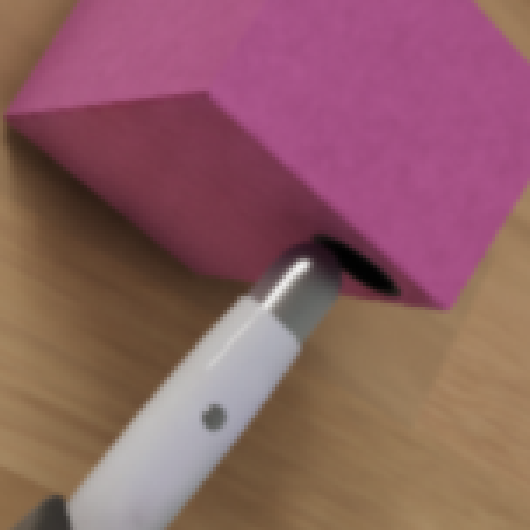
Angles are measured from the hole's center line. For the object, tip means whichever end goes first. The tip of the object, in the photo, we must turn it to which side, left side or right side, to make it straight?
left

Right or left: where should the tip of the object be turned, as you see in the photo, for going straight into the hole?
left

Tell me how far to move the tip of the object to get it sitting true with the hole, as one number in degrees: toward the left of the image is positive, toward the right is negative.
6.6°

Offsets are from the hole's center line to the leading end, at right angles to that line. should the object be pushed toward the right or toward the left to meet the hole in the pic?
toward the right

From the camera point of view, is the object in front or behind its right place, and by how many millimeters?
In front, 4.3 mm

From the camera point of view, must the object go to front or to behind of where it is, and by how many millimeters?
To behind, 4.3 mm

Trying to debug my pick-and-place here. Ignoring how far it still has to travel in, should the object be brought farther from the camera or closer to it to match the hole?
Farther
